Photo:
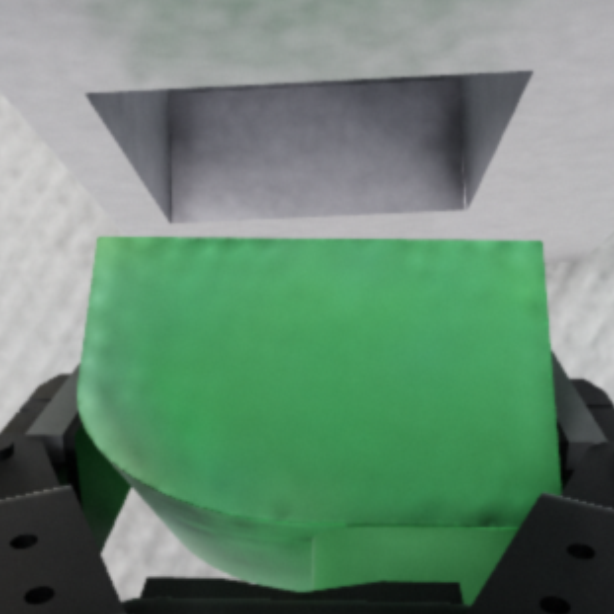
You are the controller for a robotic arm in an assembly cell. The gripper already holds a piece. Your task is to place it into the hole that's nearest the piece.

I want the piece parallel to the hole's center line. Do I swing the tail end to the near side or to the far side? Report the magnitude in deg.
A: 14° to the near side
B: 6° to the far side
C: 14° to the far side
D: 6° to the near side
C
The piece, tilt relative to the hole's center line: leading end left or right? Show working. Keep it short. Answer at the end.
Leading end at (321, 330)
30 mm back along its center line: (317, 500)
If it were straight, that would be at (328, 505)
The difference has a component of 10.8 px left
At about 6.07 px/mm, that's 10.8 / 6.07 = 1.8 mm
Its tail end leans asin(1.8 / 30) = 3° that way, so its leading end points right
Answer: Right
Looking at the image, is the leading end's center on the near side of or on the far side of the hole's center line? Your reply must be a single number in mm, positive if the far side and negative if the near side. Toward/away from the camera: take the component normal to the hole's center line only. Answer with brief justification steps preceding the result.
Leading end at (321, 330), hole at (313, 163)
Gap along the axis ≈ 29.7 mm
Pushed straight in, it lands at (315, 165)
Its miss has a component of 2.0 px to the far side
Scale that way ≈ 2.0 px/mm
Offset = 2.0 / 2.0 = 1.0 mm
Answer: 1.0
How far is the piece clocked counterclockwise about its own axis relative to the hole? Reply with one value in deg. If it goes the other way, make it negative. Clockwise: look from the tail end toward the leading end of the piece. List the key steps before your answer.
Across its leading end, its midline runs from (142, 327) to (504, 332)
Matched to the hole, that would run from (142, 328) to (504, 332)
So it's rolled about 0°
Answer: 0
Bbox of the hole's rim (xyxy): [84, 70, 533, 223]
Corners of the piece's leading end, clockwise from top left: (96, 235), (543, 238), (477, 396), (174, 391)
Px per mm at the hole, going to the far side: 2.0
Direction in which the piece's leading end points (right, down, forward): [0.03, -0.93, 0.37]
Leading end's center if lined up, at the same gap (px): (320, 329)
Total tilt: 15°
